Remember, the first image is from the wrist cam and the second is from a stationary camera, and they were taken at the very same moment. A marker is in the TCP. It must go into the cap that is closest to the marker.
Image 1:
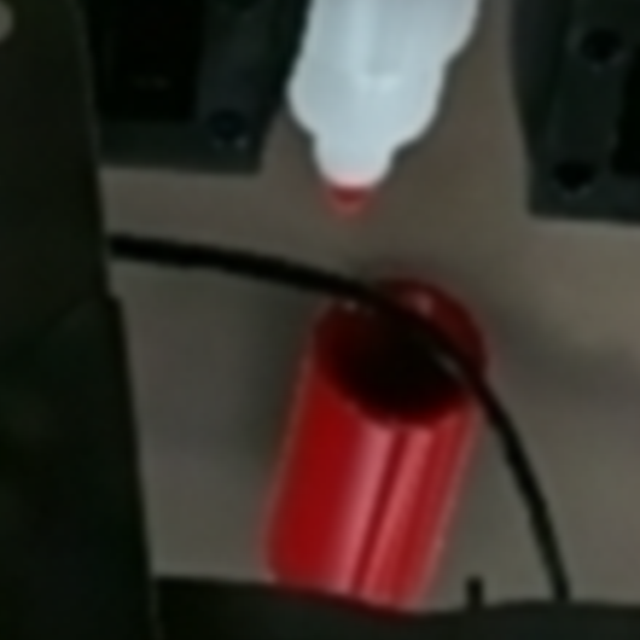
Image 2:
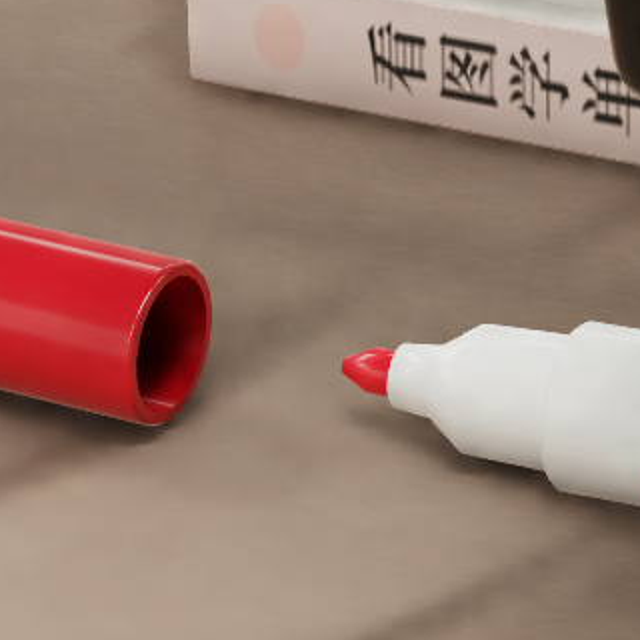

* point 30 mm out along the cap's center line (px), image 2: x=444, y=408
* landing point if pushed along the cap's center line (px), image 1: x=318, y=317
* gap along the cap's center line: 14.9 mm
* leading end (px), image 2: x=344, y=365
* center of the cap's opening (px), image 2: x=171, y=344
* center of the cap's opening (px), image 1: x=401, y=349
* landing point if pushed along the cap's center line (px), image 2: x=212, y=334
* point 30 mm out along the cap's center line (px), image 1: x=464, y=115
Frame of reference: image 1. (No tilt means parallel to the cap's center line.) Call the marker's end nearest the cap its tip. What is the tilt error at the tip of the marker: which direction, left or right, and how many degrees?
Right, 3°
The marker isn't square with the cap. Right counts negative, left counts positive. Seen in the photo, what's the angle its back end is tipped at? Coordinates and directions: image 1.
3°
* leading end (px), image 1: x=345, y=203
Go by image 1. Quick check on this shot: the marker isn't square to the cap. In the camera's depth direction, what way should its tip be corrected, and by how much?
Toward the camera, 2°
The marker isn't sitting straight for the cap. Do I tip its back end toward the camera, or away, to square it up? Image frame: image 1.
Away
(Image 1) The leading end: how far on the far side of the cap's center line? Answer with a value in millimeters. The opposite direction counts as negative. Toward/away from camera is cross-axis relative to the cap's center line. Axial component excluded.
1.2
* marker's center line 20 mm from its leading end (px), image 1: x=370, y=42
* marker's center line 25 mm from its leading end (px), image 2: x=581, y=407
